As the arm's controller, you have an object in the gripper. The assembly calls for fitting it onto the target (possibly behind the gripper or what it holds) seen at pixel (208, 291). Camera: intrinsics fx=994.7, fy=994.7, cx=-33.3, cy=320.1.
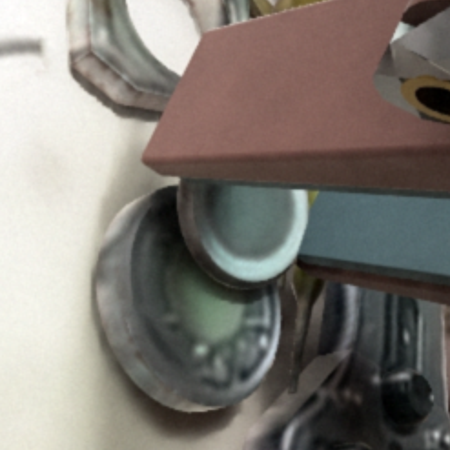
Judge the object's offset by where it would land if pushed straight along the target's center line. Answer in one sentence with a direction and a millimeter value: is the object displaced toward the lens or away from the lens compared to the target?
It is displaced 8.2 mm away from the lens.

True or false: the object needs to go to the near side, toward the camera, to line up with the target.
True

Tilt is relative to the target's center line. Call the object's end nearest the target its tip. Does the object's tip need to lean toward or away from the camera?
It needs to lean toward the camera.

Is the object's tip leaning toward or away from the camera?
It's leaning away from the camera.

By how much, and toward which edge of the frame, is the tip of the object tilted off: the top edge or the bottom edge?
10° toward the top edge

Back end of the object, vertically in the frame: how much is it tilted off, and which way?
10°, down

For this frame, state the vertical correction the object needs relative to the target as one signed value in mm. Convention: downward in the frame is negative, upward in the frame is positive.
-9.9 mm

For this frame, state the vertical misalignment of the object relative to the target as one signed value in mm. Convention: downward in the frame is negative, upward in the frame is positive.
+9.9 mm
